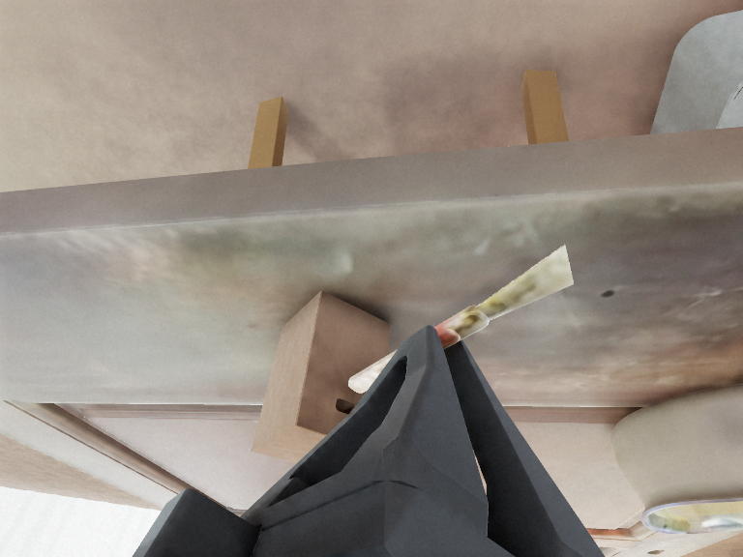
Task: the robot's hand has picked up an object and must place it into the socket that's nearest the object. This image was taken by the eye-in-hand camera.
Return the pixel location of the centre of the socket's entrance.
(345, 407)
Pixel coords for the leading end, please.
(353, 386)
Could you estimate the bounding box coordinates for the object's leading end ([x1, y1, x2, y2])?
[346, 379, 360, 394]
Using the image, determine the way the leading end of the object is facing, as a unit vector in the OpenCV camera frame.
[-0.58, 0.49, 0.66]
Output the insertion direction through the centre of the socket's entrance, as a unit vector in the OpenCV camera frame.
[-0.59, 0.50, 0.63]
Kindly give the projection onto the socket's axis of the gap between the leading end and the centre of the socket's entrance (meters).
0.0081 m
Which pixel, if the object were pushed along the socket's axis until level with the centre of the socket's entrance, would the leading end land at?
(343, 392)
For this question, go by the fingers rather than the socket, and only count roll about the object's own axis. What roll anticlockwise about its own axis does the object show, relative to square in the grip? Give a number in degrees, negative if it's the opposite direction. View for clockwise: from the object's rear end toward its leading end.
-1
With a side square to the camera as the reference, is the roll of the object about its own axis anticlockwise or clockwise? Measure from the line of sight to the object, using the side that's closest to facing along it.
anticlockwise
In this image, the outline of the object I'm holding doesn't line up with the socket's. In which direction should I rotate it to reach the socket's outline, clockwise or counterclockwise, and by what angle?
Counterclockwise, 17°.
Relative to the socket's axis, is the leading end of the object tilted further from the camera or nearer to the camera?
further
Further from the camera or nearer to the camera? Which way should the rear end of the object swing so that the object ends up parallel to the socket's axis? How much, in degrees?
further, 2°
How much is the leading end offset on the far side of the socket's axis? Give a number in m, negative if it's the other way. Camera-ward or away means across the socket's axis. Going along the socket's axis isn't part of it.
0.0025
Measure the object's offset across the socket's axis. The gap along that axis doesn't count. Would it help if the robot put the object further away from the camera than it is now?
No
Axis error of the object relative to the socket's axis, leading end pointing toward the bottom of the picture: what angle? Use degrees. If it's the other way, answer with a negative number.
-1
